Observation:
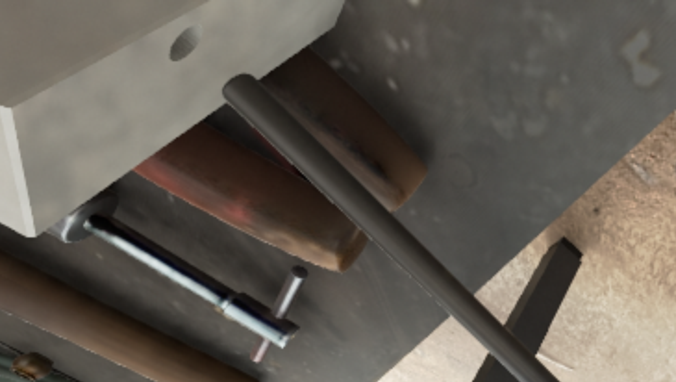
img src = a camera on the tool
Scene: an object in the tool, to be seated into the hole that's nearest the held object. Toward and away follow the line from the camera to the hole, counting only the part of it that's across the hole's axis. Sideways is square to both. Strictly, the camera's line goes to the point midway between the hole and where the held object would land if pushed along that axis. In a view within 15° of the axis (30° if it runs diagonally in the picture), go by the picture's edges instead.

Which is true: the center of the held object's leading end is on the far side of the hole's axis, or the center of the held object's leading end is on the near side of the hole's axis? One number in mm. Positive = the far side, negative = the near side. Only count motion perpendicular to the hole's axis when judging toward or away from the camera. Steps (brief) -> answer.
Leading end at (234, 83), hole at (186, 43)
Gap along the axis ≈ 7.2 mm
Pushed straight in, it lands at (174, 34)
Its miss has a component of 13.9 px to the near side
Scale that way ≈ 3.5 px/mm
Offset = 13.9 / 3.5 = 4.0 mm
So: -4.0

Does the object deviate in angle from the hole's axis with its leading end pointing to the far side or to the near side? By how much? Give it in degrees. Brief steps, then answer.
If it were straight, the object would be seen about 76° from end-on
It's seen about 70° from end-on
Its rear end leans 76 - 70 = 6° to the near side, so its leading end points to the far side
So: 6 degrees to the far side

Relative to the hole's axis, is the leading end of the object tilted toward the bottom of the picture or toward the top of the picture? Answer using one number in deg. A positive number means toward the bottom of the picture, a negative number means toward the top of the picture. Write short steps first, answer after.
Leading end at (234, 83)
50 mm back along its center line: (499, 349)
If it were straight, that would be at (523, 315)
The difference has a component of 40.0 px toward the bottom of the picture
At about 5.5 px/mm, that's 40.0 / 5.5 = 7.3 mm
Its rear end leans asin(7.3 / 50) = 8° that way, so its leading end points toward the top of the picture
So: -8
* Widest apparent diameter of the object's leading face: 37 px
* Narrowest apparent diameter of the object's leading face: 17 px
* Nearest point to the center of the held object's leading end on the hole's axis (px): (242, 88)
